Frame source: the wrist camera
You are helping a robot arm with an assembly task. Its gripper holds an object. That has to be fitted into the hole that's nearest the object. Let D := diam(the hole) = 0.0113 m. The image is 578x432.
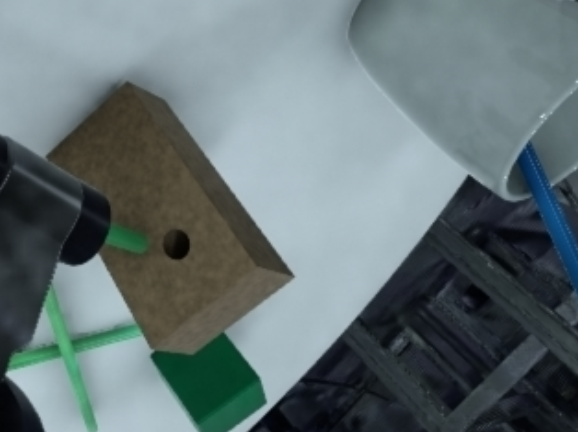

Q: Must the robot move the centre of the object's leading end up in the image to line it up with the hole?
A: yes
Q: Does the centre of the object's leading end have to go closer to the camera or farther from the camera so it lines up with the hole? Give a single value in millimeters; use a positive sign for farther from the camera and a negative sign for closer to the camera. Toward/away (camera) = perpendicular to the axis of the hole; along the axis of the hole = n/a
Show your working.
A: Leading end at (139,243), hole at (176,244)
Gap along the axis ≈ 9.9 mm
Pushed straight in, it lands at (153,246)
Its miss has a component of 22.3 px farther from the camera
Scale that way ≈ 2.4 px/mm
Offset = 22.3 / 2.4 = 9.3 mm
Answer: -9.3
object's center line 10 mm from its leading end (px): (125,238)
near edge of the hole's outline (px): (189,248)
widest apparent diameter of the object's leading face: 20 px
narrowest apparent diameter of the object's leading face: 17 px
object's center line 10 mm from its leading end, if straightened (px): (125,239)
